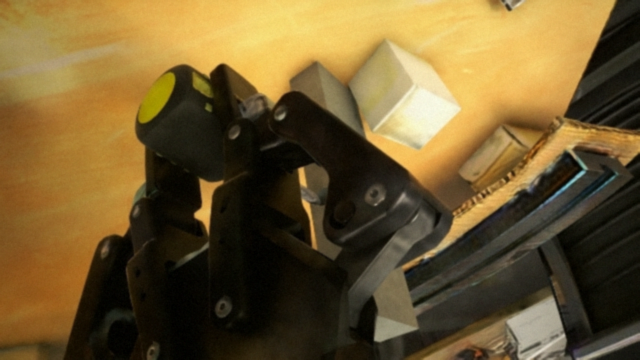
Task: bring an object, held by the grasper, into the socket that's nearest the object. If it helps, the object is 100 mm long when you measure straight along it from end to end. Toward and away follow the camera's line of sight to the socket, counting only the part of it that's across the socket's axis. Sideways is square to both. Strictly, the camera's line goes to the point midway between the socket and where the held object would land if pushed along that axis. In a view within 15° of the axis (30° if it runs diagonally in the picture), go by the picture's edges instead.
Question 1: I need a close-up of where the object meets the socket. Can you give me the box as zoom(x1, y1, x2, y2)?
zoom(270, 150, 370, 250)
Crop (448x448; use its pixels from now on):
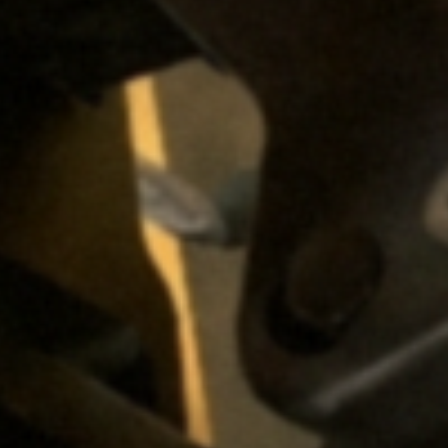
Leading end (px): [223, 237]
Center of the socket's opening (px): [239, 208]
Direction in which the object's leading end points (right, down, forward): [0.61, 0.43, 0.66]
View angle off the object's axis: 47°
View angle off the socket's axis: 43°
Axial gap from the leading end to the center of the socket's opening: 3 mm
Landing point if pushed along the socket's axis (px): [236, 245]
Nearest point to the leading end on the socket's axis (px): [225, 200]
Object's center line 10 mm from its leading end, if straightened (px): [168, 207]

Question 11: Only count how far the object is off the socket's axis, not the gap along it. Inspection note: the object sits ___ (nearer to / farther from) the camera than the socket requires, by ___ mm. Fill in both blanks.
Nearer to, 3 mm

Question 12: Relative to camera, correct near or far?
Far

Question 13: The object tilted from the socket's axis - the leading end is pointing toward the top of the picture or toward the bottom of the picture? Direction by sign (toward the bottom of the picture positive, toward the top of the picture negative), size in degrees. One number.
3

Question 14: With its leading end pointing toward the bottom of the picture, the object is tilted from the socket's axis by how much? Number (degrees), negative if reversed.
3
